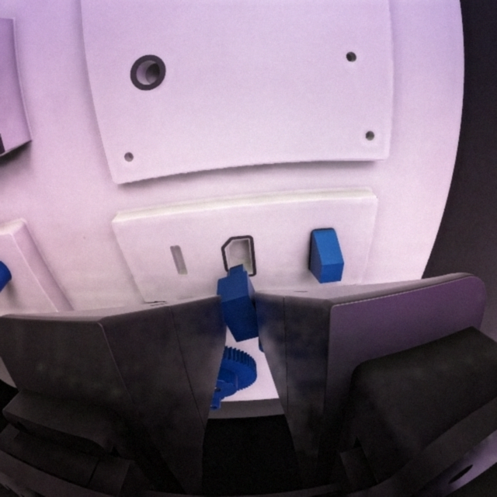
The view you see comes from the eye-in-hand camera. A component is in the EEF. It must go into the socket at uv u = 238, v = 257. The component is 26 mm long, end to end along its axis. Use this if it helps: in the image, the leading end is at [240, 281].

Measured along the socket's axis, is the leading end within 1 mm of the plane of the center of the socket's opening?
No
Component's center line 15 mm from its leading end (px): [241, 302]

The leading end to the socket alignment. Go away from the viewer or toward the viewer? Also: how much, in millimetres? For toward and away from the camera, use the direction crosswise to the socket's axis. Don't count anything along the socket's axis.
9.9 mm toward

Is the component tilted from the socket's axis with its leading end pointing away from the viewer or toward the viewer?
Away

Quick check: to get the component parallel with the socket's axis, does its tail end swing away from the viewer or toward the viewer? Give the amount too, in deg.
8 deg away
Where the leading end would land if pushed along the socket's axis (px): [240, 275]
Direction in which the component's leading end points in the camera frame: [-0.05, -0.45, 0.89]
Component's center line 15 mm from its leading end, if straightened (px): [240, 305]
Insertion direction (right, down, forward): [-0.03, -0.57, 0.82]
